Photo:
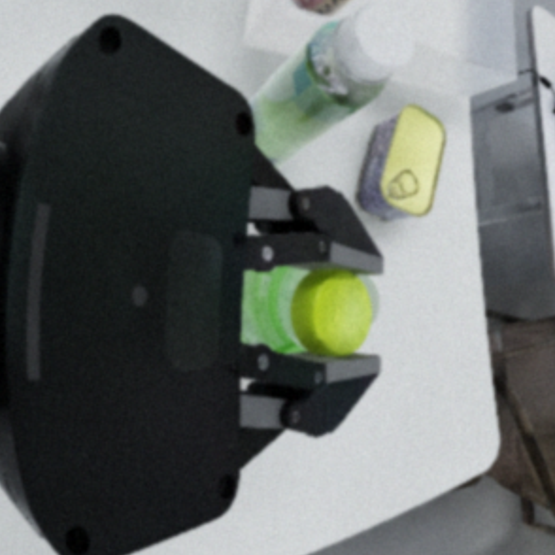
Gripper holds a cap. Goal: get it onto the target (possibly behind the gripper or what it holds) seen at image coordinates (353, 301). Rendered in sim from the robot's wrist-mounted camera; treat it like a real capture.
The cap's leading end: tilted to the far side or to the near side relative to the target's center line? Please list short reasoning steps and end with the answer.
Leading end at x=323, y=312
10 mm back along its center line: x=342, y=312
If it were straight, that would be at x=336, y=312
The difference has a component of 6.4 px to the far side
At about 2.51 px/mm, that's 6.4 / 2.51 = 2.5 mm
Its tail end leans asin(2.5 / 10) = 14° that way, so its leading end points to the near side
Answer: Near side
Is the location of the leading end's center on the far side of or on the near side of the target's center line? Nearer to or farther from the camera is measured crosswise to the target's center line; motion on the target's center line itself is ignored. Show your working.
Leading end at x=323, y=312, target at x=353, y=301
Gap along the axis ≈ 15.2 mm
Pushed straight on, it lands at x=306, y=312
Its miss has a component of 47.7 px to the near side
Scale that way ≈ 2.16 px/mm
Offset = 47.7 / 2.16 = 22.1 mm
Answer: Near side
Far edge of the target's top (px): x=379, y=300
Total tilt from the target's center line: 15°
